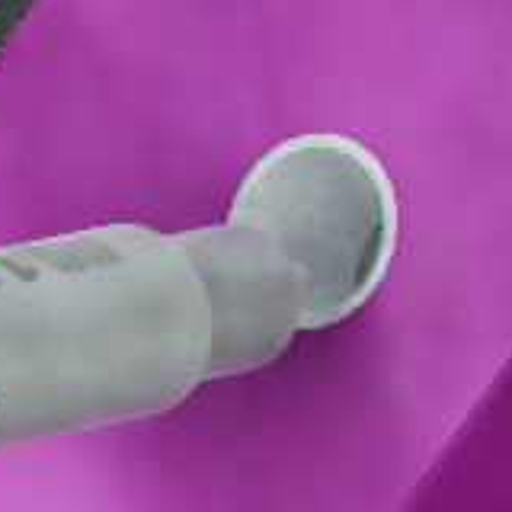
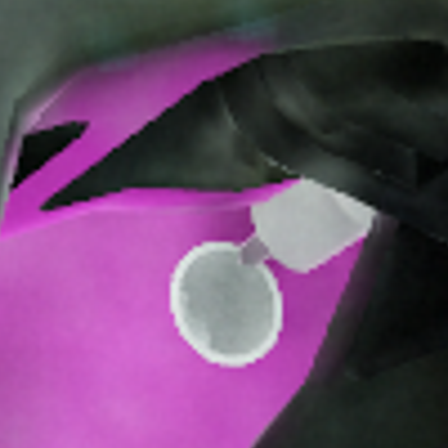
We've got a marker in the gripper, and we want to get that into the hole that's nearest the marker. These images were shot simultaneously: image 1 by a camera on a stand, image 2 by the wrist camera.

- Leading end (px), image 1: (304, 283)
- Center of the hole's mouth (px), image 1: (310, 231)
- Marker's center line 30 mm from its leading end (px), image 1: (12, 344)
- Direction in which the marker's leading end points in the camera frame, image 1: [0.66, -0.11, 0.74]
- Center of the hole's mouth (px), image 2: (227, 302)
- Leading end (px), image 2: (242, 259)
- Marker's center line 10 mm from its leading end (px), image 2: (308, 214)
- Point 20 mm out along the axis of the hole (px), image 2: (333, 252)
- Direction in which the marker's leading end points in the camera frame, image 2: [-0.73, 0.48, 0.48]
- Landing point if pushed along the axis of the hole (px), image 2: (231, 265)
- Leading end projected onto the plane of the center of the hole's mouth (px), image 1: (323, 289)

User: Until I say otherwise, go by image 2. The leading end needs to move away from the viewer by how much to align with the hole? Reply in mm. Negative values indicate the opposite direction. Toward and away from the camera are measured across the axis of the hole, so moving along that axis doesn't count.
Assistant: -2

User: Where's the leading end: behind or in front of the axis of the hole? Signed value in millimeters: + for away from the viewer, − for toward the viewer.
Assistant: 2

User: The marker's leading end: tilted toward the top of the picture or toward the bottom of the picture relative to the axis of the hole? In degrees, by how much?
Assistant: Down, 6 degrees

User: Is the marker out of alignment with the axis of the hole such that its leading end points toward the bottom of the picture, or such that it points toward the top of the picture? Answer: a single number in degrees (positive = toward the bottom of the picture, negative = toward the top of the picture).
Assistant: 6

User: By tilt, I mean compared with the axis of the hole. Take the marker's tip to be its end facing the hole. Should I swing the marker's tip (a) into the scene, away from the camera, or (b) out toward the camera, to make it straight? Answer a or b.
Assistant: a

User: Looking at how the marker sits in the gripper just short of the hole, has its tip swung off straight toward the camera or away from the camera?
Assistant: Its tip has swung 17° toward the camera.
